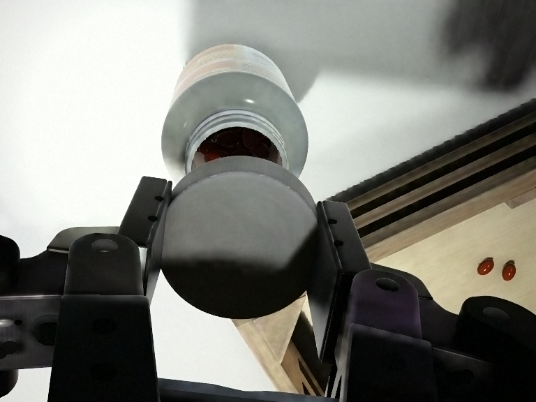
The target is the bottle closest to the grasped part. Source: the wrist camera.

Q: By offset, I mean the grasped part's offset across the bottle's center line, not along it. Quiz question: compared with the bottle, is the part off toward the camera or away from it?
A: Toward it

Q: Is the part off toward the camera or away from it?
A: toward

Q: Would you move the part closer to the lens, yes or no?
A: No

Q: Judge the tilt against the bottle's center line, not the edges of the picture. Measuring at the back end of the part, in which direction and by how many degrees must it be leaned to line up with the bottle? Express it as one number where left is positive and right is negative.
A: -3.3°

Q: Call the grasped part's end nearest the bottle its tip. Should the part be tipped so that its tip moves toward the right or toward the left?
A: Its tip should move toward the left.
